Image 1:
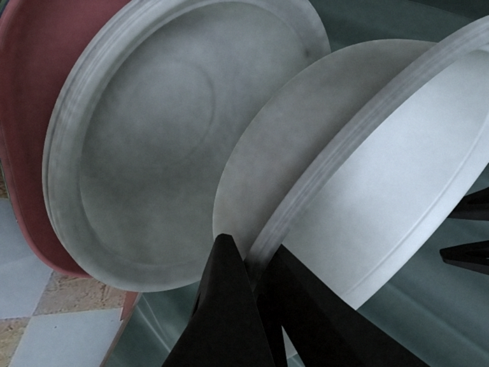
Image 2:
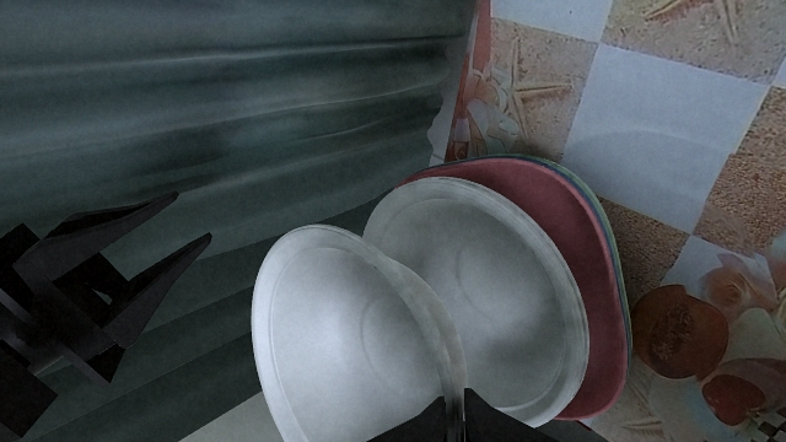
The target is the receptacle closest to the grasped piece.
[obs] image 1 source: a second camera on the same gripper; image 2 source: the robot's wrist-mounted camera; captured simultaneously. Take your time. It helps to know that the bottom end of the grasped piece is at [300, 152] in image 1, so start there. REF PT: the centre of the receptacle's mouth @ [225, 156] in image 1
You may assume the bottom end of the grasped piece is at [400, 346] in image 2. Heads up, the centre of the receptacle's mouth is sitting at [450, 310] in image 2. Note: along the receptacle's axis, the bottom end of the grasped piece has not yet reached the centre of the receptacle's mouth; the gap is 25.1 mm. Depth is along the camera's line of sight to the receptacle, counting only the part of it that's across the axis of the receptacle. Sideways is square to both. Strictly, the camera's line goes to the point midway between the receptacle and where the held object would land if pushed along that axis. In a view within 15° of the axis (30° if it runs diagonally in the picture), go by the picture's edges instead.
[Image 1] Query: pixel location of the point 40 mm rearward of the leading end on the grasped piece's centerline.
[383, 219]
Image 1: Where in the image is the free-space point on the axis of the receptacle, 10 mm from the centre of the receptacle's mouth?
[241, 167]
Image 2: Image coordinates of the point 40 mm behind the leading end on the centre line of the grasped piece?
[339, 375]
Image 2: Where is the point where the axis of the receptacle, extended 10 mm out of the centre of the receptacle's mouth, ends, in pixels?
[438, 318]
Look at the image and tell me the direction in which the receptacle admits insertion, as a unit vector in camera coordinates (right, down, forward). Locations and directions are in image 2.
[0.68, -0.29, 0.67]
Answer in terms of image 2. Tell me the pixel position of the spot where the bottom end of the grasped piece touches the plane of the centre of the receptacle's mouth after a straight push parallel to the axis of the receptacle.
[431, 324]
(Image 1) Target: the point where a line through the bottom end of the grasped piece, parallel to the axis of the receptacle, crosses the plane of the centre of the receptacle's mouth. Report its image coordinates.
[256, 127]
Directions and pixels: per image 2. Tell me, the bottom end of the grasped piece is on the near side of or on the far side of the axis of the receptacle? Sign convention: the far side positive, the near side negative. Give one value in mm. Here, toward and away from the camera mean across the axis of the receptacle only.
18.6
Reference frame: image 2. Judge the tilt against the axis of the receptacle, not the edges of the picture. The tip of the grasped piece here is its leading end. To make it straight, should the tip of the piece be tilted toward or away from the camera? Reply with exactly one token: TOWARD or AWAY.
TOWARD
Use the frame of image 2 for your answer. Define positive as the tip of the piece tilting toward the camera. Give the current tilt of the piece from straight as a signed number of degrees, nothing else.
-5
